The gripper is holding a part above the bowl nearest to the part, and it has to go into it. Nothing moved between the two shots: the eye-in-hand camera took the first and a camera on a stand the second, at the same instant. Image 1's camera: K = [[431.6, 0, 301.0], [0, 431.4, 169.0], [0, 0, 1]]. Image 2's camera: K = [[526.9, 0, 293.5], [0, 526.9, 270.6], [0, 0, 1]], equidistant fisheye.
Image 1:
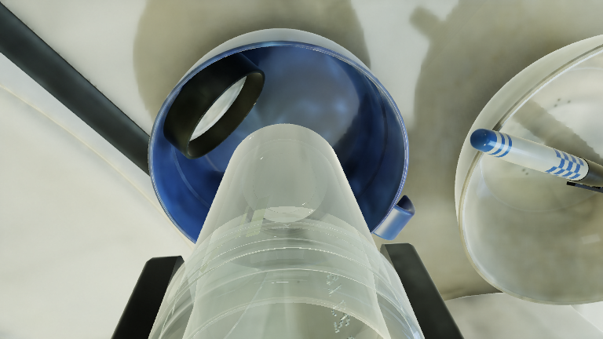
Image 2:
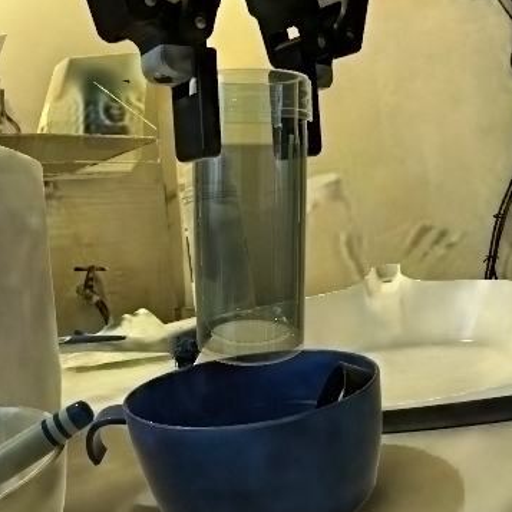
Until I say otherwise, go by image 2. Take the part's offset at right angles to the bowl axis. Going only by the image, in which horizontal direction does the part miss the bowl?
Rightward
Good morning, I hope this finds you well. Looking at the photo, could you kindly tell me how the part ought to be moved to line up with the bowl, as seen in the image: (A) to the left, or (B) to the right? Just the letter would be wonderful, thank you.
A
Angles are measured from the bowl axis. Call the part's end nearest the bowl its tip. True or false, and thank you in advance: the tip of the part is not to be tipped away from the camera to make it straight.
True
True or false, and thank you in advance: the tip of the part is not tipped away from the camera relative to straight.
False
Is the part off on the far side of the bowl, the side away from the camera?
No
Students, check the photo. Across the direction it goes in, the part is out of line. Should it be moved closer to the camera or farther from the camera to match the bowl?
Farther
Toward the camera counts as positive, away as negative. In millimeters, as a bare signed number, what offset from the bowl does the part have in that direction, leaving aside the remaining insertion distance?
6
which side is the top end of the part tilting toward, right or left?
right
